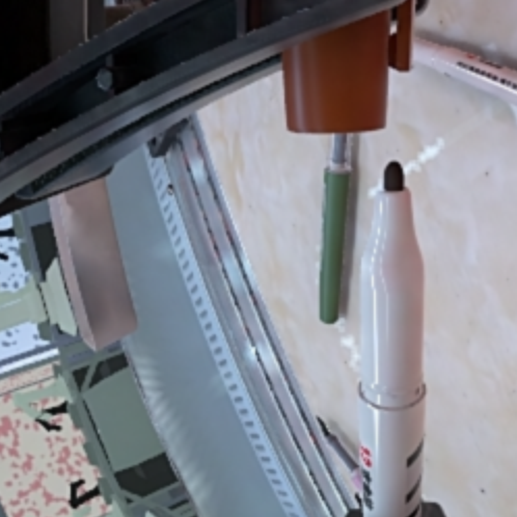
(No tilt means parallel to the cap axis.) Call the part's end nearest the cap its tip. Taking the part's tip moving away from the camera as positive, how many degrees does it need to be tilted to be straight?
5°
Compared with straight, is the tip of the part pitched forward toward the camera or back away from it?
The tip is pitched forward toward the camera.
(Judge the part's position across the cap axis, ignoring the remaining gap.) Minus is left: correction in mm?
-6.3 mm
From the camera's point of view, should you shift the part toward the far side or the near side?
The near side
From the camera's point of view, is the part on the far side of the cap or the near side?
The far side
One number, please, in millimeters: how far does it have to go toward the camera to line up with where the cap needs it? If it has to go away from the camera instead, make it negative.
+3.2 mm
